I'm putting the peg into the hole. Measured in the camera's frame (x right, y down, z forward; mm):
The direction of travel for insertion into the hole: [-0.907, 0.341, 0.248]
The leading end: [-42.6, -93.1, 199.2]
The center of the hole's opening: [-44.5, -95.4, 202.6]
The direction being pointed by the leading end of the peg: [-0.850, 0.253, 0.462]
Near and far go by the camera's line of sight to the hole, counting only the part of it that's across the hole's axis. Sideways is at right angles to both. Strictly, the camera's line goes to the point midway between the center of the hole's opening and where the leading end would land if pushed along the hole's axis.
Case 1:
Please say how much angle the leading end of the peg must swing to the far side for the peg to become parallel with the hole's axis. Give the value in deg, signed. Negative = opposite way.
-13
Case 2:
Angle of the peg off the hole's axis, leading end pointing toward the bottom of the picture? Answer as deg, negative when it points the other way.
+3
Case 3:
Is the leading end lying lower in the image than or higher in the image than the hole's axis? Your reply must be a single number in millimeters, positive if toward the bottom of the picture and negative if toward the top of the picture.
+1.0
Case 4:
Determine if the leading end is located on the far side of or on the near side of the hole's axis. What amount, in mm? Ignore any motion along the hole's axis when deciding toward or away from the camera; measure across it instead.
4.0 mm to the near side
